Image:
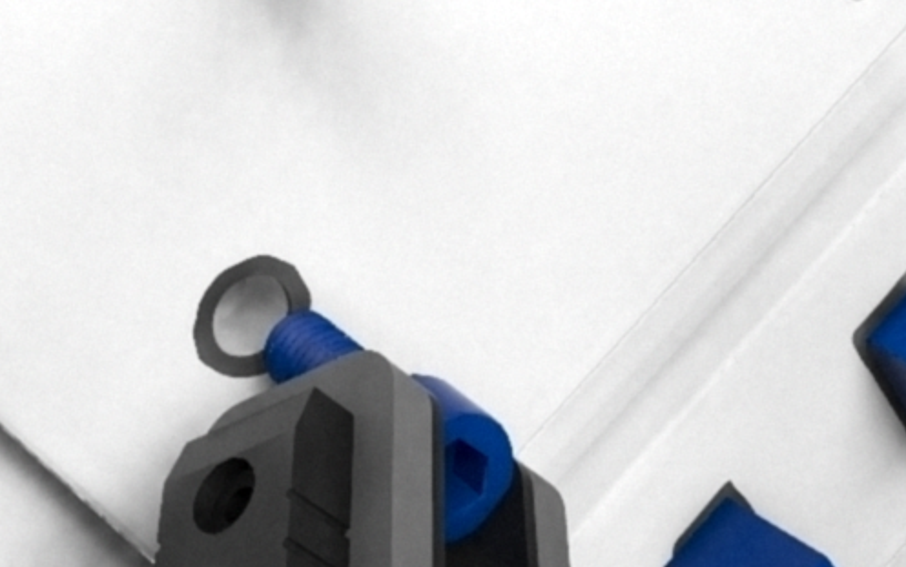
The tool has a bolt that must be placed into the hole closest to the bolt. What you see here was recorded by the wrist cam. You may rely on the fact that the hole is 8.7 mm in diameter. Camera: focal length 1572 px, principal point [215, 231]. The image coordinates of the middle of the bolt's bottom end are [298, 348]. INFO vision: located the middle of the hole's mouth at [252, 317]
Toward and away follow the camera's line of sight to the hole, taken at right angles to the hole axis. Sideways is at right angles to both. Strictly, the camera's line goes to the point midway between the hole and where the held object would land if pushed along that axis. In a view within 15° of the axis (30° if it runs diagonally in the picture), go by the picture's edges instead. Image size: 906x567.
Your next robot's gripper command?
Swing the bolt's rear end 3.1° up in the image, pivoting on its leading end. Move the bolt 5.9 mm towards the camera. Then guide it straight in.
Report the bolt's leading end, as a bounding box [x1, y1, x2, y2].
[261, 310, 334, 385]
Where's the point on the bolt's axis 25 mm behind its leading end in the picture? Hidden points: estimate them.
[431, 462]
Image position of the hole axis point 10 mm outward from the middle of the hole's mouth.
[303, 353]
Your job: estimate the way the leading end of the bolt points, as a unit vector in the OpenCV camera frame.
[-0.41, -0.33, 0.85]
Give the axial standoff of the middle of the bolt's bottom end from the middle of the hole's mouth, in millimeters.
1.1 mm
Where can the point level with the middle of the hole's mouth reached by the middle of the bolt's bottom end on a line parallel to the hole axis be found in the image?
[293, 344]
